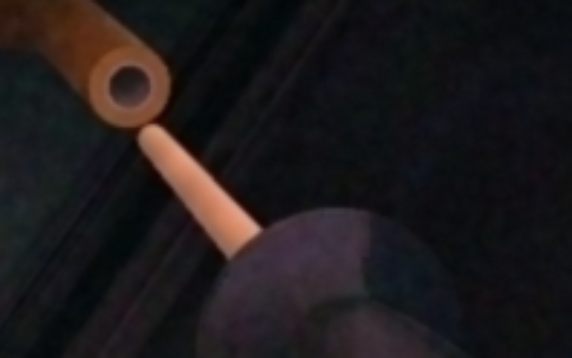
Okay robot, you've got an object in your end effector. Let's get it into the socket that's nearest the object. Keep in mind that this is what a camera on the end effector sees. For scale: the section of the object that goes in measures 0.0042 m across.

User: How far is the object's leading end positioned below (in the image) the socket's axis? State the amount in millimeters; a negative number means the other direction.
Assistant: 4.3
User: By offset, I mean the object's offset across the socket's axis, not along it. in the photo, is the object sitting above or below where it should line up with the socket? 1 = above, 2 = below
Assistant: 2
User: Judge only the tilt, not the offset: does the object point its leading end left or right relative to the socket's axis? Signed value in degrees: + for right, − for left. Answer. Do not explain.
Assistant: 1
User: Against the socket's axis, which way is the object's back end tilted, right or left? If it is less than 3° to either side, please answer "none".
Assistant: none
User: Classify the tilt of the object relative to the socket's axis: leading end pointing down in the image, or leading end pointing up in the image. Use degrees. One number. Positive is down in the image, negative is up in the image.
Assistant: 0
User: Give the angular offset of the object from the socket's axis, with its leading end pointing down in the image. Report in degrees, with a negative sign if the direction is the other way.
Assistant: 0
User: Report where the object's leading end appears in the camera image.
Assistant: x=150, y=137
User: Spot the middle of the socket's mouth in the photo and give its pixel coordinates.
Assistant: x=129, y=86
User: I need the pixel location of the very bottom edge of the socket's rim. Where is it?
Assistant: x=130, y=108
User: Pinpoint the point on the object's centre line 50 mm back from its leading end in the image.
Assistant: x=248, y=248
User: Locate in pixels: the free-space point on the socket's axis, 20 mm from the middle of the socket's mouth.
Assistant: x=163, y=119
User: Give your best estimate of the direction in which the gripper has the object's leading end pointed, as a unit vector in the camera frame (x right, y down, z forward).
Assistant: [-0.27, -0.26, 0.93]
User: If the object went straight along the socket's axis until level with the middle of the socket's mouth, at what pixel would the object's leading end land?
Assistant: x=133, y=119
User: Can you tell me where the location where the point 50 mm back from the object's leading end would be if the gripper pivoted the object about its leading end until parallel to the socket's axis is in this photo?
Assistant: x=256, y=245
